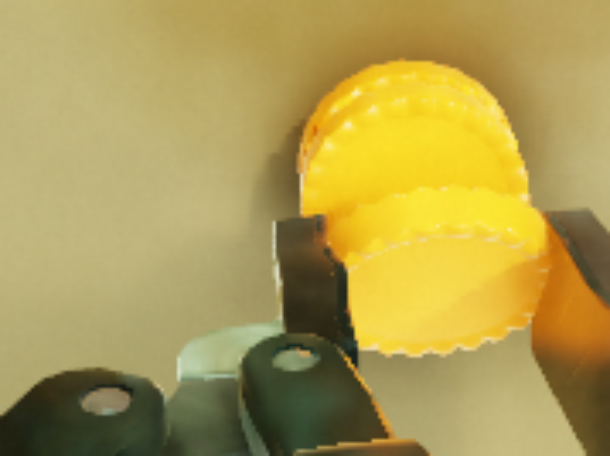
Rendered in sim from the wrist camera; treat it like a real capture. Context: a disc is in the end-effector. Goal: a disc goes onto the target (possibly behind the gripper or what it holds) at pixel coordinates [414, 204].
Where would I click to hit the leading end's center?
(430, 254)

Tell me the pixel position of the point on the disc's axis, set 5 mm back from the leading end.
(435, 286)

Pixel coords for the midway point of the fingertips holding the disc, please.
(429, 281)

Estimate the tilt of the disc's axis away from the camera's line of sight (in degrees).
57°

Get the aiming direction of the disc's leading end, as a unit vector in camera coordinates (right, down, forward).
[-0.04, -0.79, 0.61]

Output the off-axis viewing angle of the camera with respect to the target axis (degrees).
26°

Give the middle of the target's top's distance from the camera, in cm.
17.8 cm

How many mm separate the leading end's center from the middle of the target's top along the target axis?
9.5 mm

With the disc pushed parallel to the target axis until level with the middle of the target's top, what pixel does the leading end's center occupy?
(422, 224)

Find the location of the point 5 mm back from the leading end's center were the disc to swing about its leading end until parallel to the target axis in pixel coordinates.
(434, 272)

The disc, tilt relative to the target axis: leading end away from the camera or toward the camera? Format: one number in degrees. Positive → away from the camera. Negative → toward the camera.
-29

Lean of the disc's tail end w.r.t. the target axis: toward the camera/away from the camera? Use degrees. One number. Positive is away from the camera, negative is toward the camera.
29

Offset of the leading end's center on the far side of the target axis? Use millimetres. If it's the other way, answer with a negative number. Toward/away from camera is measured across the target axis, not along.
3.2

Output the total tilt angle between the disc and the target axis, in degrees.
29°
